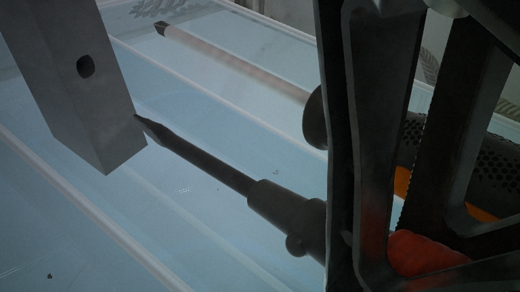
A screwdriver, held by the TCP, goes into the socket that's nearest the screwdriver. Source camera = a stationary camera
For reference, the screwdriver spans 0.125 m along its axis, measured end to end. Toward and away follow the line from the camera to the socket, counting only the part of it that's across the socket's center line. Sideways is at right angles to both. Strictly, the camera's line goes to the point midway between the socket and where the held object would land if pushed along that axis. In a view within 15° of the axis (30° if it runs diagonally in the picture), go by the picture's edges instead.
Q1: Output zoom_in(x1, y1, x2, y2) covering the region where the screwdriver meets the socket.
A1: zoom_in(60, 20, 260, 220)
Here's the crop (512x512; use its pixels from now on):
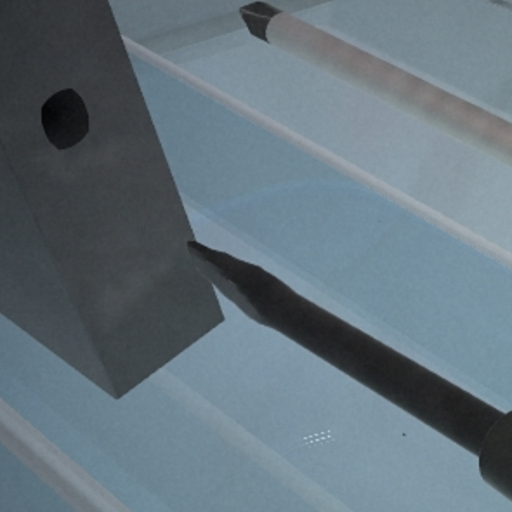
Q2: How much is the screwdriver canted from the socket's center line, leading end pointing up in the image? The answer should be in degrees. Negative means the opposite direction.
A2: -1
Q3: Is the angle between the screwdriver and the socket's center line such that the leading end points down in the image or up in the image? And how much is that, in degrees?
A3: Down, 1 degree
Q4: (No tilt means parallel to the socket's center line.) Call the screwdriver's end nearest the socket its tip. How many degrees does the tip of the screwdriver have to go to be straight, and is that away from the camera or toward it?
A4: 5°, toward the camera
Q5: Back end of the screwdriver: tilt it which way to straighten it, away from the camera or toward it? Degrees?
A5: Away from the camera, 5°
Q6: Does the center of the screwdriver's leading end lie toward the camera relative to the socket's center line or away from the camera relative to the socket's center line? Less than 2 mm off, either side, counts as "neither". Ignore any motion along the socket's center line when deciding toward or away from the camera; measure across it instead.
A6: Away
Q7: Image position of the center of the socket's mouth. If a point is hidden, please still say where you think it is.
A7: [65, 119]
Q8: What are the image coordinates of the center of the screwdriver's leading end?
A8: [193, 255]
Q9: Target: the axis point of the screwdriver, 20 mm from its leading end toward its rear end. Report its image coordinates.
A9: [308, 324]
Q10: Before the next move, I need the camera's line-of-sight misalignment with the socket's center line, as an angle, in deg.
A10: 39 degrees
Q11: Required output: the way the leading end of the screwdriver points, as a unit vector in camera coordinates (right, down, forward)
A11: [-0.68, -0.36, 0.64]
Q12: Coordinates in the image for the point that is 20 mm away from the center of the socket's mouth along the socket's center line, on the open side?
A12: [175, 185]
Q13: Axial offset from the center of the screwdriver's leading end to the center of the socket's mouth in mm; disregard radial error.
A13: 19.7 mm
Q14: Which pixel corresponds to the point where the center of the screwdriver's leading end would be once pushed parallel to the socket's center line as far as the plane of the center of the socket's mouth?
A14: [87, 188]
